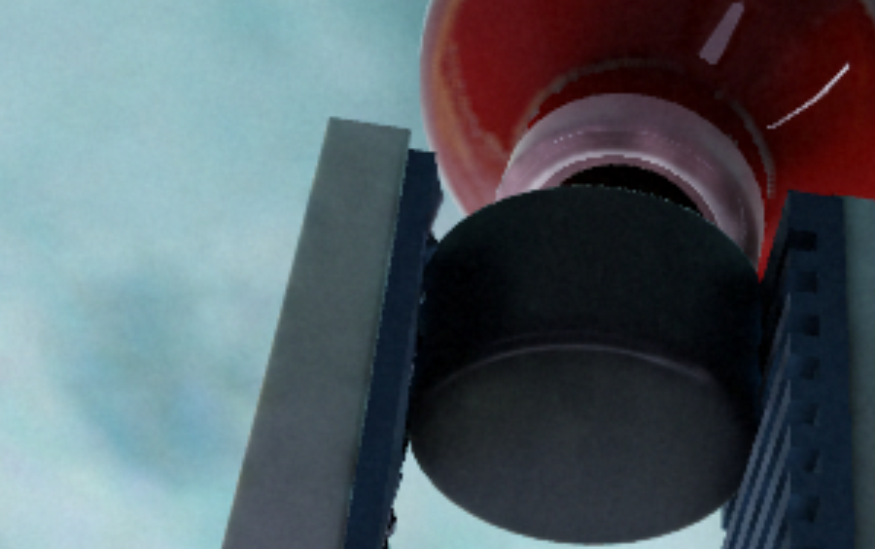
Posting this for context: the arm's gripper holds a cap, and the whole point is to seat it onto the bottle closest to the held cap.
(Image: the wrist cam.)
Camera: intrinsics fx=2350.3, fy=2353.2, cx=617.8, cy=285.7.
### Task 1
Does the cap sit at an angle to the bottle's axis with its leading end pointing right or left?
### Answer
left

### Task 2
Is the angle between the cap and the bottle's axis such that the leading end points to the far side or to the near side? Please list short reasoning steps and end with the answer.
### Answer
If it were straight, the cap would be seen about 34° from end-on
It's seen about 49° from end-on
Its back end leans 49 - 34 = 15° to the far side, so its leading end points to the near side
=> near side

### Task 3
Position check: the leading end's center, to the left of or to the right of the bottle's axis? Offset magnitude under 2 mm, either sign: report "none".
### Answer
none
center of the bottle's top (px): (623, 247)
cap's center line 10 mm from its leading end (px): (584, 407)
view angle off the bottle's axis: 33°
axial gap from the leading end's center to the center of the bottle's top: 12.2 mm
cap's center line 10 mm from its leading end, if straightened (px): (568, 378)
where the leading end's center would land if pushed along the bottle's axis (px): (617, 219)
